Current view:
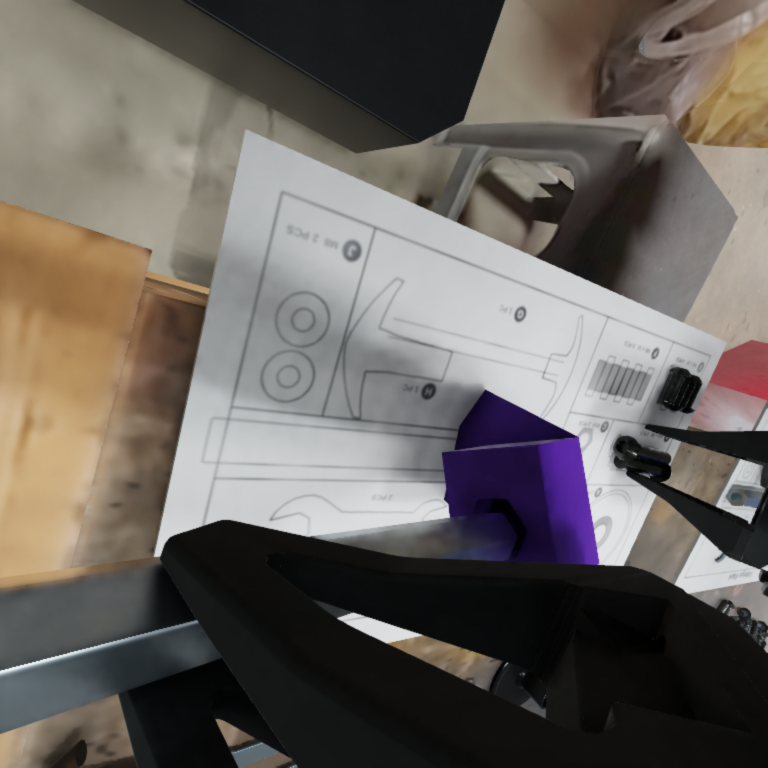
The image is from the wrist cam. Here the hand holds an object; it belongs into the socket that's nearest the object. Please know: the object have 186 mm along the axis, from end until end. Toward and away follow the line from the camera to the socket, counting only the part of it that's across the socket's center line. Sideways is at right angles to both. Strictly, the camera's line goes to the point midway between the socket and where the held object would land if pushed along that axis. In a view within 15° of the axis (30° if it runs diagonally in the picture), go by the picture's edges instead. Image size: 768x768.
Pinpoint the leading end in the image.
(494, 536)

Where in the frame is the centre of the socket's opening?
(496, 528)

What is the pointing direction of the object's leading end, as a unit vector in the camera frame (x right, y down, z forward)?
[0.61, 0.16, 0.78]

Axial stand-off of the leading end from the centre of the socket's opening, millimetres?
3.0 mm

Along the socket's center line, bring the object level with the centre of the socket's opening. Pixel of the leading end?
(498, 534)

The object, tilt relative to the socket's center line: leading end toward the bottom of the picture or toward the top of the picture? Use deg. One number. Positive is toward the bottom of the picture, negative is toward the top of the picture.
5

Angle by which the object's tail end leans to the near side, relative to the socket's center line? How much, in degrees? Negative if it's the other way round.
8

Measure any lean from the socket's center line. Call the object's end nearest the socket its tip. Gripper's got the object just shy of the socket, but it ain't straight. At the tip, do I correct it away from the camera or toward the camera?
Toward

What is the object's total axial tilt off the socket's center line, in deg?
9 degrees
